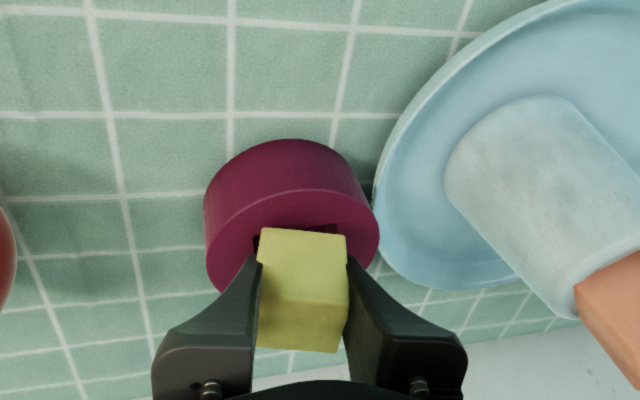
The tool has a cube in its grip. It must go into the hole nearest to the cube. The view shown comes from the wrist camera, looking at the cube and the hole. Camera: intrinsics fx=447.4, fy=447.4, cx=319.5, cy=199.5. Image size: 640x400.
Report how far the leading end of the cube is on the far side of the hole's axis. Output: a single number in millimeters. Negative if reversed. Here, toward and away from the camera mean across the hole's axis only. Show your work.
Leading end at (300, 259), hole at (296, 257)
Gap along the axis ≈ 7.5 mm
Pushed straight in, it lands at (297, 246)
Its miss has a component of 10.1 px nearer to the camera
Scale that way ≈ 1.47 px/mm
Offset = 10.1 / 1.47 = 6.9 mm
Final answer: -6.9
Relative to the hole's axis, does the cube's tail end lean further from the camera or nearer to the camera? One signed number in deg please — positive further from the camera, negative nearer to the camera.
-4
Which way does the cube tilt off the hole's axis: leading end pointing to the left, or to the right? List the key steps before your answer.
Leading end at (300, 259)
30 mm back along its center line: (296, 319)
If it were straight, that would be at (316, 318)
The difference has a component of 19.6 px to the left
At about 2.66 px/mm, that's 19.6 / 2.66 = 7.4 mm
Its tail end leans asin(7.4 / 30) = 14° that way, so its leading end points to the right
Final answer: Right
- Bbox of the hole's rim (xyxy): [252, 222, 337, 289]
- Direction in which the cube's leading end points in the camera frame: [0.02, -0.65, 0.76]
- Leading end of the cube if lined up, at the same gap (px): (299, 270)
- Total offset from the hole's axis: 7.0 mm
